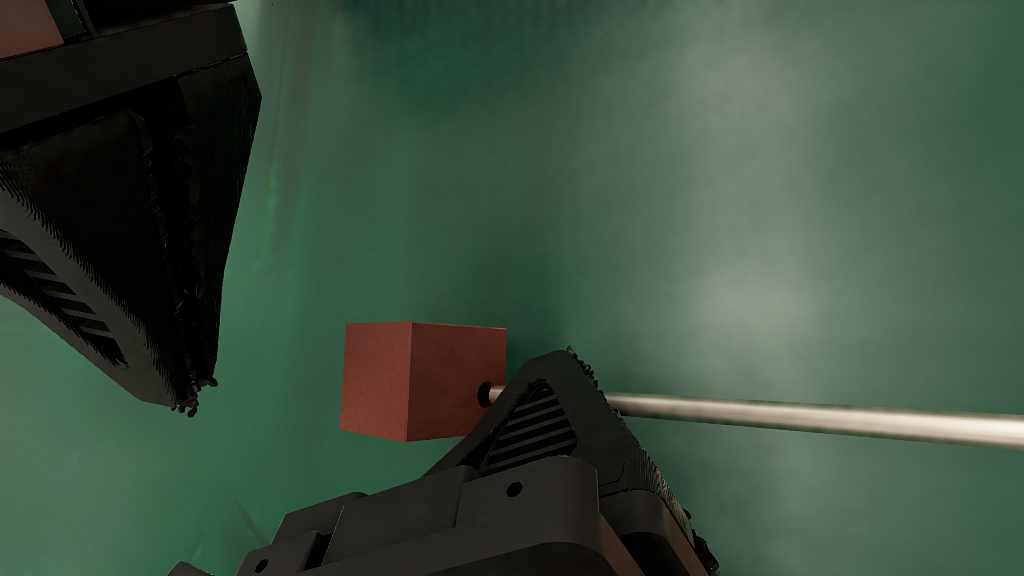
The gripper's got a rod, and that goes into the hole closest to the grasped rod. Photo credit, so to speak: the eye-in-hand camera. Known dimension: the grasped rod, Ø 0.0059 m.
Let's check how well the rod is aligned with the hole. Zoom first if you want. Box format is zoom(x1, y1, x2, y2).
zoom(430, 340, 530, 440)
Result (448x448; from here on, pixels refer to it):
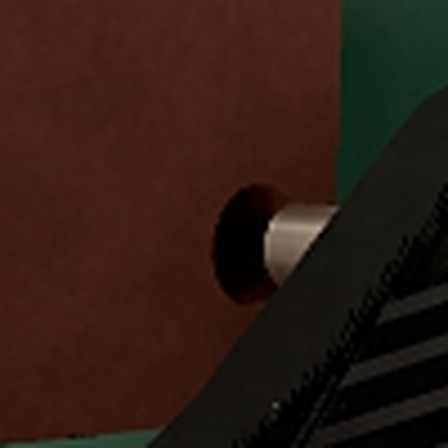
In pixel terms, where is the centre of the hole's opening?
(258, 246)
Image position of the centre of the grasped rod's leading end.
(288, 246)
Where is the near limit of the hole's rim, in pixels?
(212, 241)
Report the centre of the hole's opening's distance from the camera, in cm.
19.5 cm
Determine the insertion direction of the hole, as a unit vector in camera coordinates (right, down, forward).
[-0.72, 0.06, 0.69]
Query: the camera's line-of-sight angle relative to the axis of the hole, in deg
44
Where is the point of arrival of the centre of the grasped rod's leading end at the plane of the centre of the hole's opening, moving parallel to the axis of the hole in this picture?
(240, 242)
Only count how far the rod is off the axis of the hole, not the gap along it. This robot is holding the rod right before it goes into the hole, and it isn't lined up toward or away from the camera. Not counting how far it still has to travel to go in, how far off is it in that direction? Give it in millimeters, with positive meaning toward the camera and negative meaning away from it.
+2 mm
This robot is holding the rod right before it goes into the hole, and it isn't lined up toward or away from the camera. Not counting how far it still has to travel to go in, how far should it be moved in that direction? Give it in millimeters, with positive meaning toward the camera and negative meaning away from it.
-2 mm
